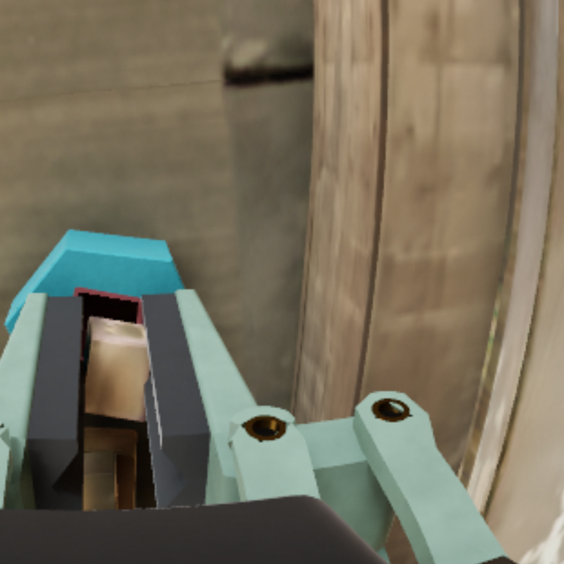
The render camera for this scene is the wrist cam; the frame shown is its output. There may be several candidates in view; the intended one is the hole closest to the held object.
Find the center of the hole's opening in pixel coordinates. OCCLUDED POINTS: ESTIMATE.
[107, 338]
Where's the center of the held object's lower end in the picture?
[115, 357]
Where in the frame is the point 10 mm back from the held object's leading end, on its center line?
[116, 377]
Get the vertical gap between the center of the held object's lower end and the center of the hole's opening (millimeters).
2.5 mm
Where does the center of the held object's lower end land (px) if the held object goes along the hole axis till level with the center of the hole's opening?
[114, 353]
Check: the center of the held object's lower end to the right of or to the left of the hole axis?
right
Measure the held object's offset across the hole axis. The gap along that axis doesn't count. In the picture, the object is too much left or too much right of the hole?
Too much right
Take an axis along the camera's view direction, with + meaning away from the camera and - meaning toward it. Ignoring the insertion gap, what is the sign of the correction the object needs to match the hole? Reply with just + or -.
-
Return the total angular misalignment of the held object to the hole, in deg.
0 deg
